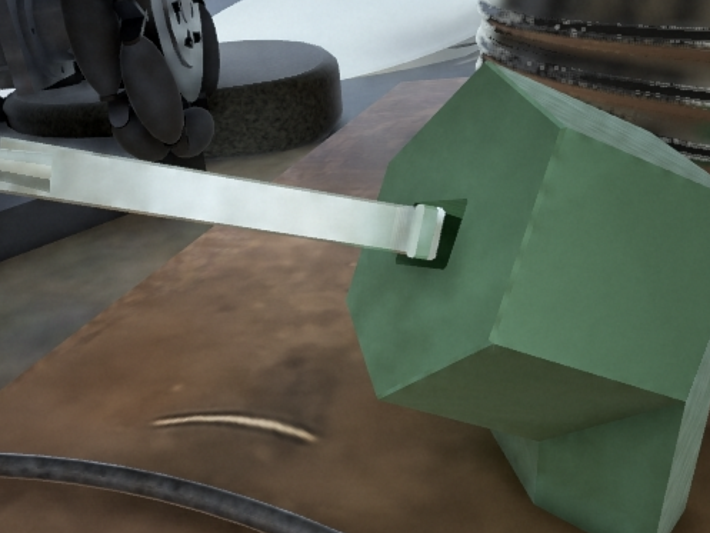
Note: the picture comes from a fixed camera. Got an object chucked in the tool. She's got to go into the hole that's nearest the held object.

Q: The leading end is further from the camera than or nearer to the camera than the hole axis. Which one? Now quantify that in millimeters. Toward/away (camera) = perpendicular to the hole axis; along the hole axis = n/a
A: Nearer, 9.1 mm
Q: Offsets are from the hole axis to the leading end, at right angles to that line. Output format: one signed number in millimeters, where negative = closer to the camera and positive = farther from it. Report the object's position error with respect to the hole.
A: -9.1
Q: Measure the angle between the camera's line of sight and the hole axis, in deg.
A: 62°
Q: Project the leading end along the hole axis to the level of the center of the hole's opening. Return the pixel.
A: [452, 241]
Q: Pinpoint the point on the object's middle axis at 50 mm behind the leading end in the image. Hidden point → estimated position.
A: [138, 186]
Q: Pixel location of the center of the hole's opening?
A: [428, 233]
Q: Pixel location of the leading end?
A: [429, 233]
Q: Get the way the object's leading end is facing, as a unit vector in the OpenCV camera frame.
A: [0.96, 0.10, 0.24]
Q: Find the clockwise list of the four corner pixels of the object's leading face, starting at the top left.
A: [418, 207], [453, 210], [442, 261], [408, 254]
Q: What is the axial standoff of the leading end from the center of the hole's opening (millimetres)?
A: 4.6 mm
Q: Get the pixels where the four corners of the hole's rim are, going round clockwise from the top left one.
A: [414, 202], [469, 198], [445, 269], [394, 263]
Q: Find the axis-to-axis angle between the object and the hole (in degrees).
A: 9°
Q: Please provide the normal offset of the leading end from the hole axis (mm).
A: 9.1 mm
